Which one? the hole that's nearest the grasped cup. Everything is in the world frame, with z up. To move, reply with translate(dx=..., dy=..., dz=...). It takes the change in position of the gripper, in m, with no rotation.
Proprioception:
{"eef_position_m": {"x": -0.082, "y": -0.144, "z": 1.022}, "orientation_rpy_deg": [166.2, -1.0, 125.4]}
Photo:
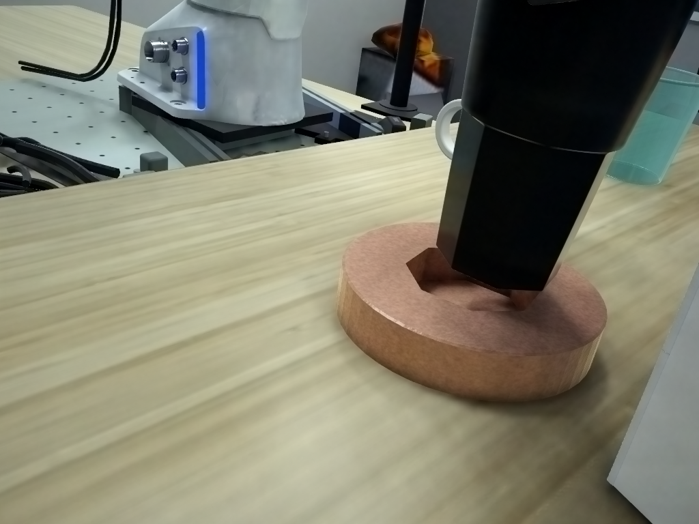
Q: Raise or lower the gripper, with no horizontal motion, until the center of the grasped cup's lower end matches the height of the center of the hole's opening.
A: translate(dx=0.000, dy=0.000, dz=-0.010)
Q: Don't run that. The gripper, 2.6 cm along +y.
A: translate(dx=0.000, dy=0.026, dz=0.000)
